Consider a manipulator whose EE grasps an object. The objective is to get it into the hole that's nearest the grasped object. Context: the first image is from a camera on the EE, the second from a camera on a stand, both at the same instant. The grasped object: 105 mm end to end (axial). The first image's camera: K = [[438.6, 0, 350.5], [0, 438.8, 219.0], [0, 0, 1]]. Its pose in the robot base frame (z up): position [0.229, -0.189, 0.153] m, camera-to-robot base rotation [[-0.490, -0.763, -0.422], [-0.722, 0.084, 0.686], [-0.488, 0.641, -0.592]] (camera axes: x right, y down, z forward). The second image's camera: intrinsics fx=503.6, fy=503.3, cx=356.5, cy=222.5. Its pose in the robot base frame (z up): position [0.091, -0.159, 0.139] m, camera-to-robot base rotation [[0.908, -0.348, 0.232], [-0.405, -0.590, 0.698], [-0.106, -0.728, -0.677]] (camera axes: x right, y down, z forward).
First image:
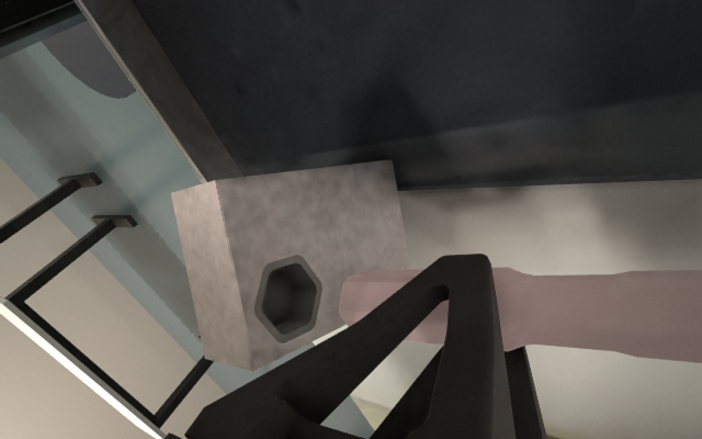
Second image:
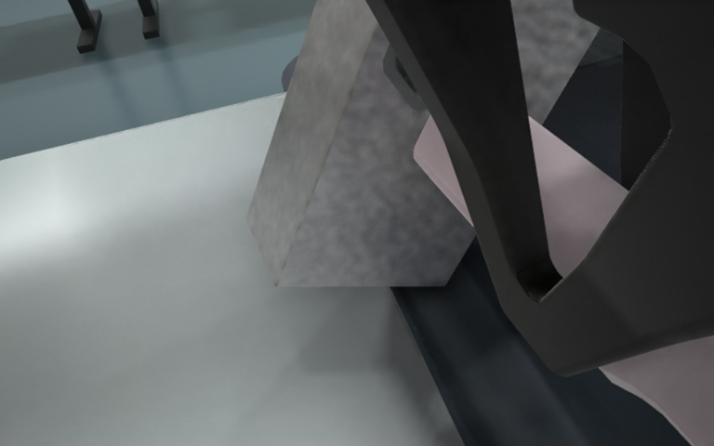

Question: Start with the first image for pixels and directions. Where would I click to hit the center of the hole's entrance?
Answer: (290, 297)
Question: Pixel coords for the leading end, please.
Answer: (358, 302)
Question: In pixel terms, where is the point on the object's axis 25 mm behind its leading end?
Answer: (418, 304)
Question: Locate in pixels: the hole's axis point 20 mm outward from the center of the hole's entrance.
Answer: (328, 300)
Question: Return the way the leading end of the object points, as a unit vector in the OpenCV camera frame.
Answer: [-0.74, 0.10, 0.66]
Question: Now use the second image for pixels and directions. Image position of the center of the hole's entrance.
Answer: (444, 47)
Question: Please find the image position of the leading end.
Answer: (457, 133)
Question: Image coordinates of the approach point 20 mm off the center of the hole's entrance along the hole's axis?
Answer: (496, 82)
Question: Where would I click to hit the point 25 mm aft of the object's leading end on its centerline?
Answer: (534, 205)
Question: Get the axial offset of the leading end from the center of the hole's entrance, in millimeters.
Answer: 21.6
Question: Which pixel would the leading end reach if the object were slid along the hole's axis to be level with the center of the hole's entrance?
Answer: (408, 91)
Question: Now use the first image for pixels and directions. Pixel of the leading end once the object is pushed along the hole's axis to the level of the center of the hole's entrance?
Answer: (316, 300)
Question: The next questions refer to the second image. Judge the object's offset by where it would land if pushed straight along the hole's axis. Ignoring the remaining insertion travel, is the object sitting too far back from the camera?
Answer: No.
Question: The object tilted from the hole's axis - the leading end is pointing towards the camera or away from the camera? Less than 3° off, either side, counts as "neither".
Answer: neither
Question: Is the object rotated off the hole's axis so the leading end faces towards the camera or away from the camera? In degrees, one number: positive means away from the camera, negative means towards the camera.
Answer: -1
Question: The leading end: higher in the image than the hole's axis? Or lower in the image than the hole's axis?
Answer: Lower
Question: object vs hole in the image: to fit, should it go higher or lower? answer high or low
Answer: high
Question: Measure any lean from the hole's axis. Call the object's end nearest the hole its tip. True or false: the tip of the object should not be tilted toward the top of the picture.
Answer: True
